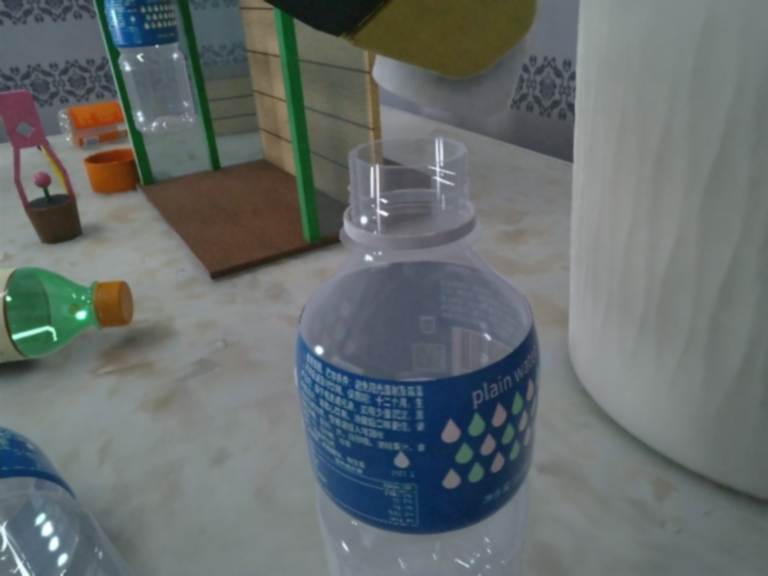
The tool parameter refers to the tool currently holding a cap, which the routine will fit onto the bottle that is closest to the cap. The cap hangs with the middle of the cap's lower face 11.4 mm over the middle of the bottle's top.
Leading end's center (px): [441, 89]
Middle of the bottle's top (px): [406, 150]
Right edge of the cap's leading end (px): [508, 104]
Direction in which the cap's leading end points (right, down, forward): [-0.20, 0.80, 0.56]
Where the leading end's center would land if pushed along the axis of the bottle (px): [442, 141]
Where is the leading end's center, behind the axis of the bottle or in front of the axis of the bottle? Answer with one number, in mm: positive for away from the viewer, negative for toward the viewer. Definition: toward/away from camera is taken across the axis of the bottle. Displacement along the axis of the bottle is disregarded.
6.6
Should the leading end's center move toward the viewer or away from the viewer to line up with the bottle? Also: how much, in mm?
Toward, 6.6 mm
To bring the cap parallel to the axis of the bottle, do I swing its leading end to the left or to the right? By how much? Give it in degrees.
Right, 16°
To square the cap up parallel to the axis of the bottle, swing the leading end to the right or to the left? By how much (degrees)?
Right, 16°
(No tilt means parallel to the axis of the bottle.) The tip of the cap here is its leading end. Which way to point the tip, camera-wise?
Toward the camera.
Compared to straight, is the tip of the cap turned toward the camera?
No
